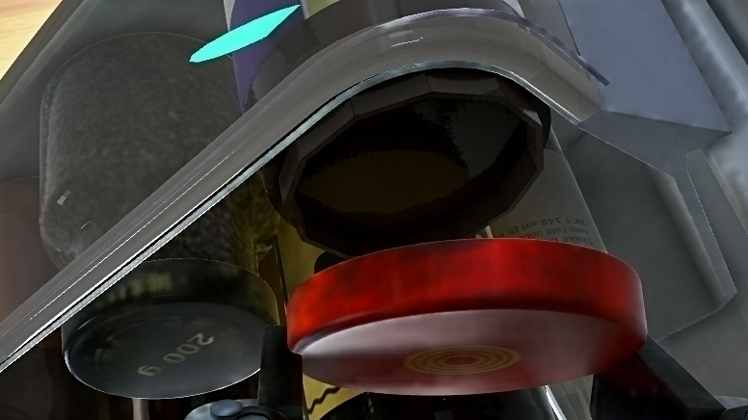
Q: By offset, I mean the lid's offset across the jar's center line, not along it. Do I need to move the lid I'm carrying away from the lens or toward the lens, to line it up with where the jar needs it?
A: I need to move it away from the lens.
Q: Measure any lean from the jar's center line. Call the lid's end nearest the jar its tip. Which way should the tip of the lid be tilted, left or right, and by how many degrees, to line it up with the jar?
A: Left, 12 degrees
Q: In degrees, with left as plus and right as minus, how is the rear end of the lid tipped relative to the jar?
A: +12°
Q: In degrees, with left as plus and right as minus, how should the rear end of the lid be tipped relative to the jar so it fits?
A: -12°
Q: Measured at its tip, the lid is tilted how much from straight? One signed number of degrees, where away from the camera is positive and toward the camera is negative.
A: -8°
